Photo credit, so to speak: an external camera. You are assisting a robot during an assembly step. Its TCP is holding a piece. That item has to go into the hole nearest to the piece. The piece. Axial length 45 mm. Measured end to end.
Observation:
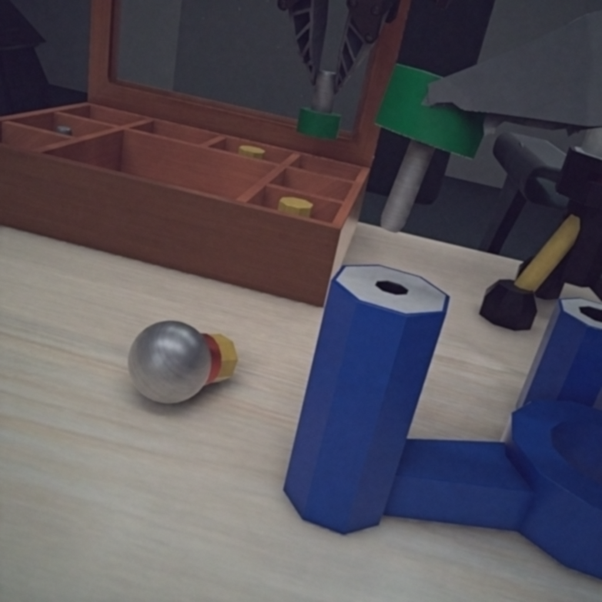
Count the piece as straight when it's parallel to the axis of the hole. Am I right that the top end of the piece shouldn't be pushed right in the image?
Yes
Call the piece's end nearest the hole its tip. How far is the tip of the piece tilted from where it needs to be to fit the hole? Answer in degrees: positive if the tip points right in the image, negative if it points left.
-7°
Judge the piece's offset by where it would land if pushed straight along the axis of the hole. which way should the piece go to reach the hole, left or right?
right
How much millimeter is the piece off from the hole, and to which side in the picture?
5.4 mm to the left
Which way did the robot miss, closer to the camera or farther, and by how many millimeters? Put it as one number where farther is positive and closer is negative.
+4.2 mm
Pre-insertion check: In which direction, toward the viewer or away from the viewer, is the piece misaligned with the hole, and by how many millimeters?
Away from the viewer, 4.2 mm
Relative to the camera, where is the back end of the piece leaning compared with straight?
Away from the camera
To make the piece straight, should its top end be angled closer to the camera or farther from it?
It should be angled closer to the camera.
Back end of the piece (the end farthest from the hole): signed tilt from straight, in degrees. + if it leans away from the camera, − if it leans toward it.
6°
